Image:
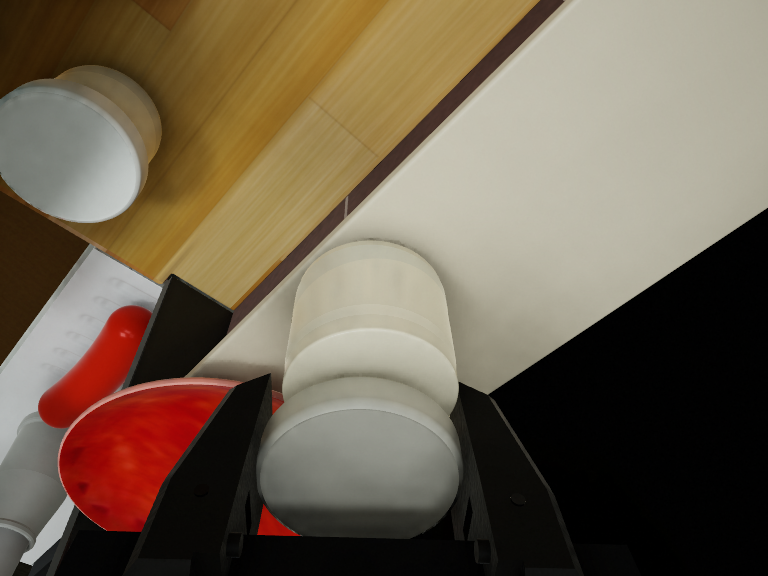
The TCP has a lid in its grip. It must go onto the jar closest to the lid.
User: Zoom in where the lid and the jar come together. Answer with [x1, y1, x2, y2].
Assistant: [230, 180, 560, 510]
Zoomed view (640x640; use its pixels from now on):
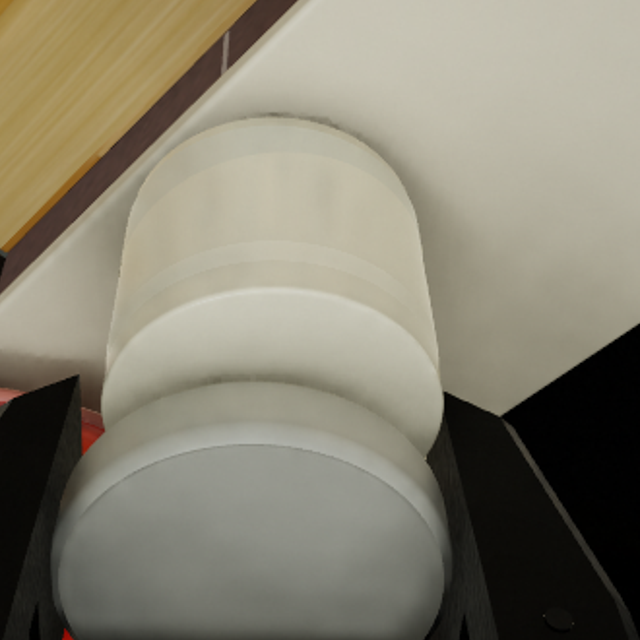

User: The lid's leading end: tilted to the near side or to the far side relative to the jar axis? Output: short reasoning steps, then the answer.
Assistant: If it were straight, the lid would be seen about 54° from end-on
It's seen about 46° from end-on
Its tail end leans 54 - 46 = 8° to the near side, so its leading end points to the far side
Final answer: far side

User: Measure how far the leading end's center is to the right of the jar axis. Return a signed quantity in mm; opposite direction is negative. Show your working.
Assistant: Leading end at (253, 531), jar at (273, 418)
Gap along the axis ≈ 6.0 mm
Pushed straight on, it lands at (254, 489)
Its miss has a component of 18.1 px left
Scale that way ≈ 8.47 px/mm
Offset = 18.1 / 8.47 = 2.1 mm
Final answer: -2.1

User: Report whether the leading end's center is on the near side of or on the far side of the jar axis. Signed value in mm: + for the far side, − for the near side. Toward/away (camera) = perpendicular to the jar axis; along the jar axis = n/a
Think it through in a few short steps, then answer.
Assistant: Leading end at (253, 531), jar at (273, 418)
Gap along the axis ≈ 6.0 mm
Pushed straight on, it lands at (254, 489)
Its miss has a component of 71.0 px to the far side
Scale that way ≈ 5.6 px/mm
Offset = 71.0 / 5.6 = 12.7 mm
Final answer: 12.7
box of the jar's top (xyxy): [103, 291, 444, 524]
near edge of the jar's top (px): (275, 288)
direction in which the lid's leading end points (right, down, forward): [-0.02, -0.49, 0.87]
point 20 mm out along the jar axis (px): (272, 570)
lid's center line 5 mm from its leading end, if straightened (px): (252, 568)
